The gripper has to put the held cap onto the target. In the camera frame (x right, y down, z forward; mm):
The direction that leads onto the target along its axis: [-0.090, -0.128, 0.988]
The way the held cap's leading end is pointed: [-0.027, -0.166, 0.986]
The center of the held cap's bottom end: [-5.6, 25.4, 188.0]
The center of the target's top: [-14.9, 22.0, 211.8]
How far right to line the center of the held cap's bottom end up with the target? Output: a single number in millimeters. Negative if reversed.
-7.2

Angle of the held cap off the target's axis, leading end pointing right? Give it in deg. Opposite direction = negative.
+4

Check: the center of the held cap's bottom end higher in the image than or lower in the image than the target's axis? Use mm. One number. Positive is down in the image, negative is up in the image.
+0.4

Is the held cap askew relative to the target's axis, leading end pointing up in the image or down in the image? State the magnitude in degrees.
up, 2°
